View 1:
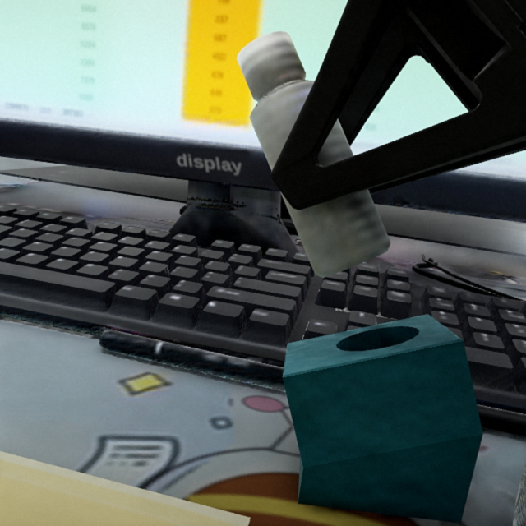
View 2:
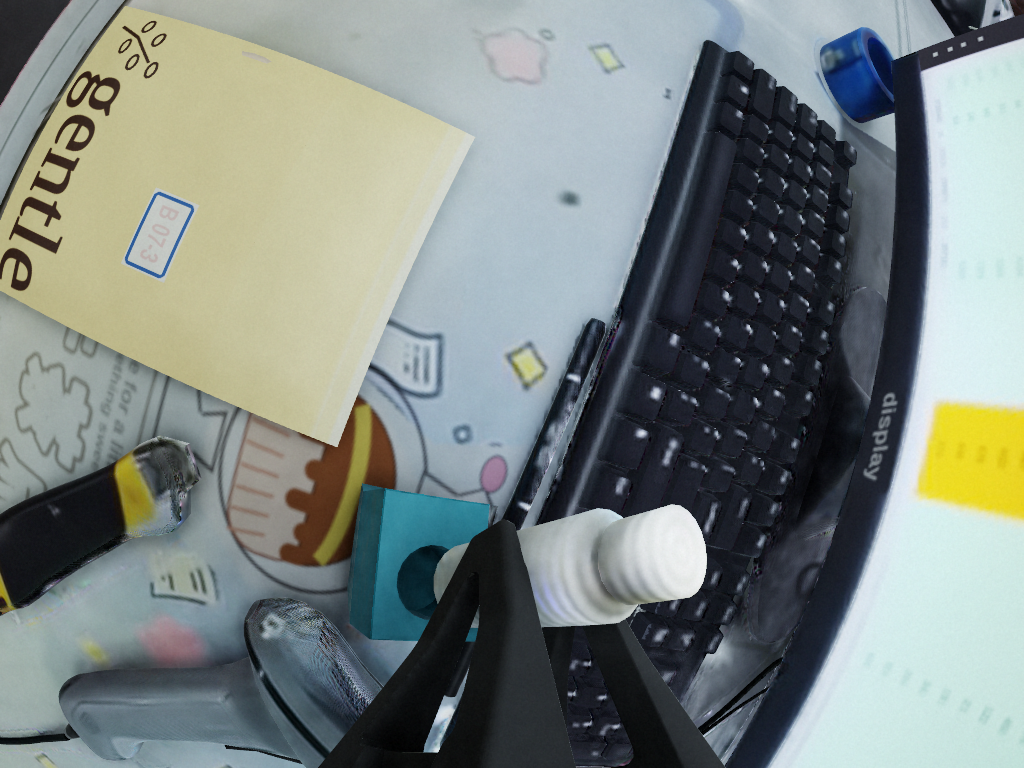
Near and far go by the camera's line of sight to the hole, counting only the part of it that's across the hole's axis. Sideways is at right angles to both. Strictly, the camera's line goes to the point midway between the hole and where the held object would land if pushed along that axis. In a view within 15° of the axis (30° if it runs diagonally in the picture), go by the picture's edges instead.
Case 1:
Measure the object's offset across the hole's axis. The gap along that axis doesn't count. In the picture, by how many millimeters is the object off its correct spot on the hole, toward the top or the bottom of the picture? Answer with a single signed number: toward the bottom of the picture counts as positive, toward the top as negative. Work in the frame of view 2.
-2.0 mm

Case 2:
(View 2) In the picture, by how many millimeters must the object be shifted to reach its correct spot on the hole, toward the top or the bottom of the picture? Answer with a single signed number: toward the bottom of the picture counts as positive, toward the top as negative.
+2.0 mm

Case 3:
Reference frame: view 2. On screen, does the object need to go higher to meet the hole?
No

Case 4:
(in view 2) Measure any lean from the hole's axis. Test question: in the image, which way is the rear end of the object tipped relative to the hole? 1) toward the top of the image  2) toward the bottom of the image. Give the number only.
1

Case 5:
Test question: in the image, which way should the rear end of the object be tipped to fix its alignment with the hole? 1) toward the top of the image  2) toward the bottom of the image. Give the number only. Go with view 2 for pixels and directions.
2

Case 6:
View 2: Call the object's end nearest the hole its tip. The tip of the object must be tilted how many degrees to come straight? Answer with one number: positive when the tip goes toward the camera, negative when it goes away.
-2°
